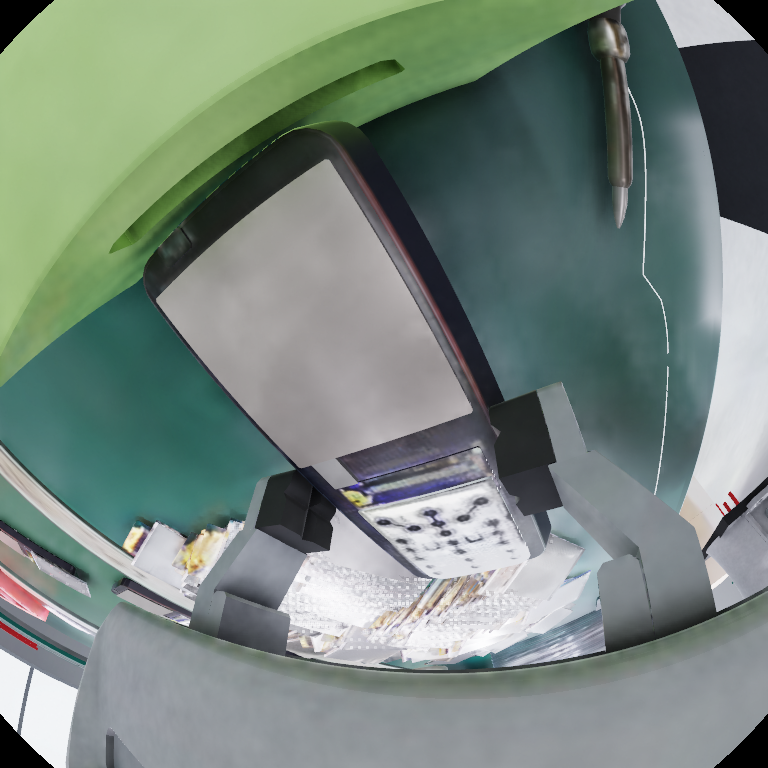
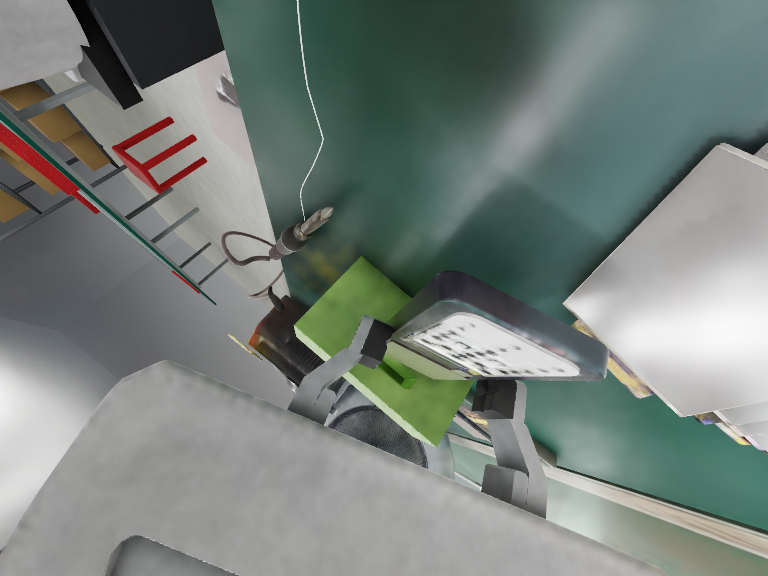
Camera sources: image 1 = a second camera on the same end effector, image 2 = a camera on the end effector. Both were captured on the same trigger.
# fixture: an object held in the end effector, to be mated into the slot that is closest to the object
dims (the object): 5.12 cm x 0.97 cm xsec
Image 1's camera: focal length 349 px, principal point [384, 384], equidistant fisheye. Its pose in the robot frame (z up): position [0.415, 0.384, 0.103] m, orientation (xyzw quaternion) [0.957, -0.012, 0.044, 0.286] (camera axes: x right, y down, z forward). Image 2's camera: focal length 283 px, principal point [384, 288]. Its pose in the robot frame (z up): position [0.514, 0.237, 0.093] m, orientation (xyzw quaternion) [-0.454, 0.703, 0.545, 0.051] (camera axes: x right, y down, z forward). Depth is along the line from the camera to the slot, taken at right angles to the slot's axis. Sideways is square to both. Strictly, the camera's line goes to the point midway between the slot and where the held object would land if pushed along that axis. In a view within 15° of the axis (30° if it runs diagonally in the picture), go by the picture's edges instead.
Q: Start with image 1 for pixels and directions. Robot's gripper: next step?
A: Swing the object's back end 4° away from the viewer, pivoting on its leading end. Roll it 14° clockwise, as seen from its back end. Move the object 7.6 mm to the right and 11.4 mm toward the viewer. Then push it straight in.
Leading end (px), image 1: [217, 192]
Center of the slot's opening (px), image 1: [245, 143]
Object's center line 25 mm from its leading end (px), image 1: [295, 304]
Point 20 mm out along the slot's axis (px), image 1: [314, 253]
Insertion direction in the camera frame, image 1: [-0.46, -0.72, -0.52]
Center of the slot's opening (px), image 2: [383, 359]
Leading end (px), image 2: [403, 357]
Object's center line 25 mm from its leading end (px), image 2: [413, 354]
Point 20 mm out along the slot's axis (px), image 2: [391, 356]
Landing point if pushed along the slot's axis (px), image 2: [402, 357]
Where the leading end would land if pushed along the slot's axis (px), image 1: [211, 183]
